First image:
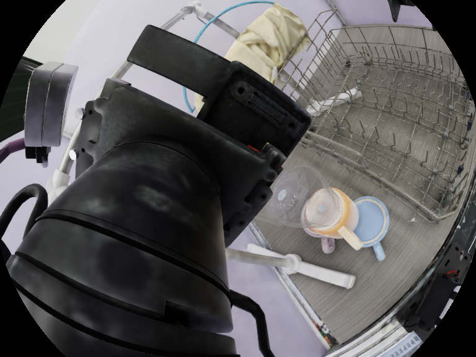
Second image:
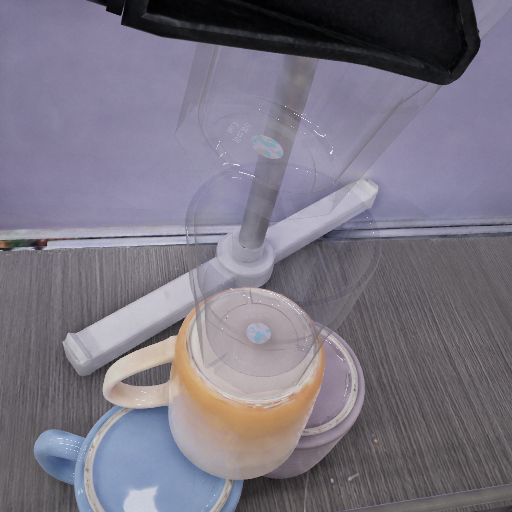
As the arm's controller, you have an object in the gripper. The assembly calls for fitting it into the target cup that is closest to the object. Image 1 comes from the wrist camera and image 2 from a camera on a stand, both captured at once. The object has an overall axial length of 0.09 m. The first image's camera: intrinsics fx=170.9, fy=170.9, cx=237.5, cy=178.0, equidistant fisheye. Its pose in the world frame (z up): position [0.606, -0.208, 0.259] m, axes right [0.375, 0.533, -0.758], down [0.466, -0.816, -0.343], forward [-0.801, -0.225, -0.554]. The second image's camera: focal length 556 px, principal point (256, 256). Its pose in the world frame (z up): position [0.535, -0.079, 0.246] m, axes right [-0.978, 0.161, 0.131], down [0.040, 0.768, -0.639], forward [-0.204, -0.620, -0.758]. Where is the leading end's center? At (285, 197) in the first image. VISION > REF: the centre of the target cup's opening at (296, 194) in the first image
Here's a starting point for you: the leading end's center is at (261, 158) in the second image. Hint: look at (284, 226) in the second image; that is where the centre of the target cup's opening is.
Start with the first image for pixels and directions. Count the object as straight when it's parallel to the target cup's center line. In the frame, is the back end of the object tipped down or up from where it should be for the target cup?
up
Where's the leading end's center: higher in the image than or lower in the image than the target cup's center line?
lower
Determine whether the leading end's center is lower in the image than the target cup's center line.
yes
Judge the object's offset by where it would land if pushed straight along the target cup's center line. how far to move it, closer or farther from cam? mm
farther, 13 mm
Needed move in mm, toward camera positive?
-13 mm
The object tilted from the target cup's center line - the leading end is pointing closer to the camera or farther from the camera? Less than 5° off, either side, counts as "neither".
closer
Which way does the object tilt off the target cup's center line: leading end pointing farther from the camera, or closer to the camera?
closer
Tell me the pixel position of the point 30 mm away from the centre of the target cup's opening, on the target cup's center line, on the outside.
(282, 187)
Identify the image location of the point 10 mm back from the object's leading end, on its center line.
(279, 193)
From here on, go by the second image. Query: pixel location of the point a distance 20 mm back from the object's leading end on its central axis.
(283, 115)
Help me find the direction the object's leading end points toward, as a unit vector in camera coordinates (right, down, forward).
[-0.38, 0.63, 0.67]
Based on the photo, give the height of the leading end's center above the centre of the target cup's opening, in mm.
33
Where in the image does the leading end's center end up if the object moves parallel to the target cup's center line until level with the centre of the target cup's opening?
(250, 218)
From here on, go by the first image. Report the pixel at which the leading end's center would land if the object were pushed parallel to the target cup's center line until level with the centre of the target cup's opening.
(300, 204)
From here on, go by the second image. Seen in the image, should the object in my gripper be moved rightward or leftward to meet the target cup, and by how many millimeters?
Rightward, 15 mm
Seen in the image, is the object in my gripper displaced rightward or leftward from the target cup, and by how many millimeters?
Leftward, 15 mm
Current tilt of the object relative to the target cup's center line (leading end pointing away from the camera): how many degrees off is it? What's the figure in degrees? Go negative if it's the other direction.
-5
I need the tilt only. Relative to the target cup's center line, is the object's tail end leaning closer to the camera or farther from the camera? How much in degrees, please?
5° farther
